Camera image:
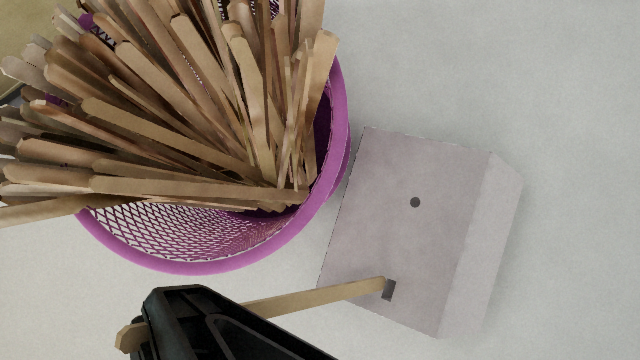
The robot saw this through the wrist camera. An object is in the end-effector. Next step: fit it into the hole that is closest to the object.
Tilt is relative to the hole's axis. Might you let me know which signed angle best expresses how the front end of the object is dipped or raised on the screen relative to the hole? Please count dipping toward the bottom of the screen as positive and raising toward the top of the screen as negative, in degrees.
-7°

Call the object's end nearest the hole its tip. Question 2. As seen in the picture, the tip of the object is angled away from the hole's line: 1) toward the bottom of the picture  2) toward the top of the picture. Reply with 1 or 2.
2

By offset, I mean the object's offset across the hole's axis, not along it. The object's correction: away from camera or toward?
Toward the camera.

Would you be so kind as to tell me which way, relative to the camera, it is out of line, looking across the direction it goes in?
Away from the camera

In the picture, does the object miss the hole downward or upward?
It misses upward in the picture.

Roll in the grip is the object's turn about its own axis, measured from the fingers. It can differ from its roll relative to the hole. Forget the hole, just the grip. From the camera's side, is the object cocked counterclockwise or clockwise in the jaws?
counterclockwise
